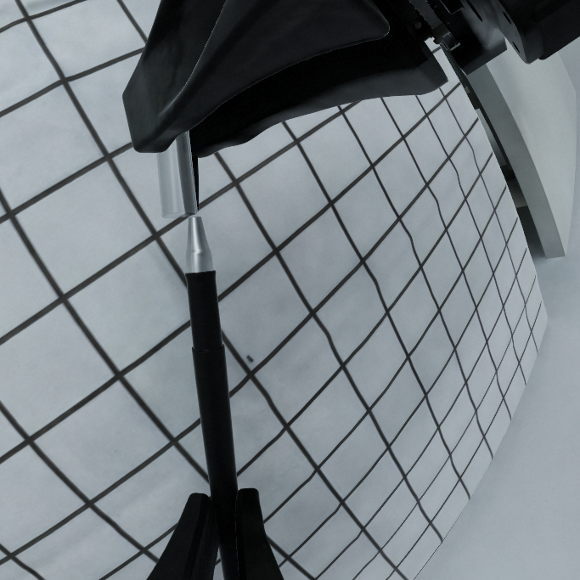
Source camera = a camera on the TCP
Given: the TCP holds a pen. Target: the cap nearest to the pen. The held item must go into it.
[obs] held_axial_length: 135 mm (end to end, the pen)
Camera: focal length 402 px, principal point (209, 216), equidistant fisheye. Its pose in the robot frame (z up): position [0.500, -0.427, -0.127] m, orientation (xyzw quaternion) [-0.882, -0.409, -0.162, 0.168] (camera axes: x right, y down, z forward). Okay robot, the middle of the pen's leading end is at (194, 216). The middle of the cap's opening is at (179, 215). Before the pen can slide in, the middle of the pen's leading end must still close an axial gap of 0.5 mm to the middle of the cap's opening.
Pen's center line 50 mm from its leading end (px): (212, 389)
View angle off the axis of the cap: 82 degrees
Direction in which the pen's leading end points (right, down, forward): [-0.10, -0.99, 0.06]
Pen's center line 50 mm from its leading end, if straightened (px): (214, 394)
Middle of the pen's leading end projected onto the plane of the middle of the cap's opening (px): (194, 214)
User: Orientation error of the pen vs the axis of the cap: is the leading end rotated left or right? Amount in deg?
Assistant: 0 degrees
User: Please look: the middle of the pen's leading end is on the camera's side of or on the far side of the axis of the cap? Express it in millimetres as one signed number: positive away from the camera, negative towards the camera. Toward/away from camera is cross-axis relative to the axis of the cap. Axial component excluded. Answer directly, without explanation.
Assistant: +2
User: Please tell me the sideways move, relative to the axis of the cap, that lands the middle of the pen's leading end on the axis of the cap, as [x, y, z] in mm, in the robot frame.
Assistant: [-2.7, -3.7, 0.6]
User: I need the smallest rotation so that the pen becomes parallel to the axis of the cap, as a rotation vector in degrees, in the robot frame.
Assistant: [-2, -3, -1]
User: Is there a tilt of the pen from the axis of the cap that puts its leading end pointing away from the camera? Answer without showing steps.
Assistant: No
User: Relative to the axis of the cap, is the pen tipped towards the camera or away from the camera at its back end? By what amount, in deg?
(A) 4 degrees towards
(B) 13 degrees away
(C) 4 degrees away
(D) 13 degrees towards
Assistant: C
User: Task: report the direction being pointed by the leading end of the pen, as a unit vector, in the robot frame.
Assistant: [-0.82, 0.56, 0.07]
